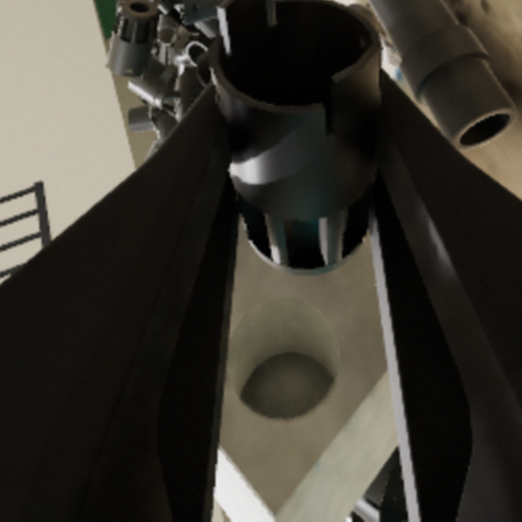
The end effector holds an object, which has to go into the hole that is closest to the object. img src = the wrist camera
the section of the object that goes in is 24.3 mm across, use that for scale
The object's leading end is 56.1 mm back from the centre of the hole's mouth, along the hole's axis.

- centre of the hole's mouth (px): (283, 353)
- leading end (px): (306, 216)
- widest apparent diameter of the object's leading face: 125 px
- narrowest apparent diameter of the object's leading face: 111 px
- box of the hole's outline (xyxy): [227, 297, 339, 419]
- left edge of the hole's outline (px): (226, 361)
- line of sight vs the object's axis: 35 degrees
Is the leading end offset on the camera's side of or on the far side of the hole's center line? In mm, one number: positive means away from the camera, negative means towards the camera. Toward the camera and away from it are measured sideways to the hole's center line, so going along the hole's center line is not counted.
-6.1
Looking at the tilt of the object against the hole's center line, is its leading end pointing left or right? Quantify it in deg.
0 degrees
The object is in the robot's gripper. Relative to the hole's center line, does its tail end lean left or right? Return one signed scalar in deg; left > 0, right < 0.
0
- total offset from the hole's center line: 9.4 mm
